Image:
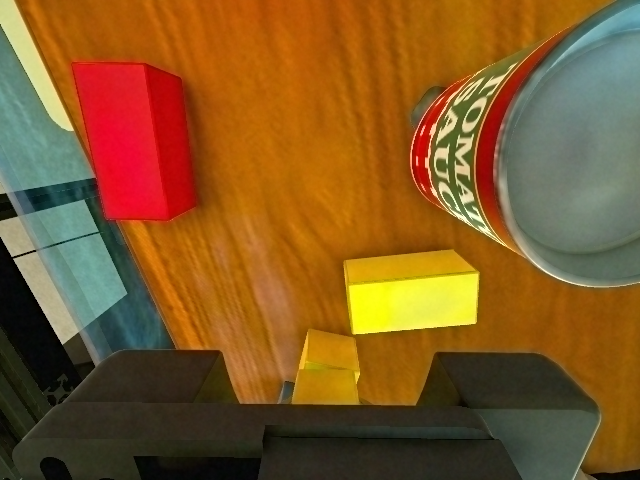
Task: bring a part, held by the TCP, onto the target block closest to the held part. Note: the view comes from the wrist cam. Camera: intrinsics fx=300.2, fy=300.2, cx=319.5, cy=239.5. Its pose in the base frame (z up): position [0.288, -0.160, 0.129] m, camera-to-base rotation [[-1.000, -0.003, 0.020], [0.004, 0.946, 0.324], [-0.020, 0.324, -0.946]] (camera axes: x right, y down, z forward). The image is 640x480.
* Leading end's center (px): [326, 396]
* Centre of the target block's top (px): [326, 388]
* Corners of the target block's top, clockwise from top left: [305, 361], [361, 372], [347, 414], [294, 404]
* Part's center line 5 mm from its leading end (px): [326, 402]
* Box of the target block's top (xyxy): [294, 361, 361, 414]
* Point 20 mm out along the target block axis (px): [326, 422]
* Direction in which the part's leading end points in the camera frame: [0.02, -0.11, 0.99]
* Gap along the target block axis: 5.1 mm
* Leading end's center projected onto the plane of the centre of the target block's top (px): [326, 388]
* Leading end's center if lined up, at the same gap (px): [326, 396]
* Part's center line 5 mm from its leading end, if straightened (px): [326, 404]
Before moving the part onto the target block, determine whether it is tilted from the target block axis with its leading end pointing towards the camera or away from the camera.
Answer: Away
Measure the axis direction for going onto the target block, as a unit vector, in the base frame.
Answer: [0.00, 0.00, -1.00]
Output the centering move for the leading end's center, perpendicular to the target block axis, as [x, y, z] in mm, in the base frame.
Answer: [-0.2, 0.2, 0.0]
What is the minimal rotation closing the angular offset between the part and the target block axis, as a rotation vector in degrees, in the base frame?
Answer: [-13, 0, 0]
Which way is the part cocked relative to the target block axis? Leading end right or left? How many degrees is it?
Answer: 0°
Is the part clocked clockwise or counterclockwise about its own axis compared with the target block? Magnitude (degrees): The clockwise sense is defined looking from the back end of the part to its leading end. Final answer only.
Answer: 14° counterclockwise
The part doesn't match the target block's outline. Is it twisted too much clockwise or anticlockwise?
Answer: anticlockwise
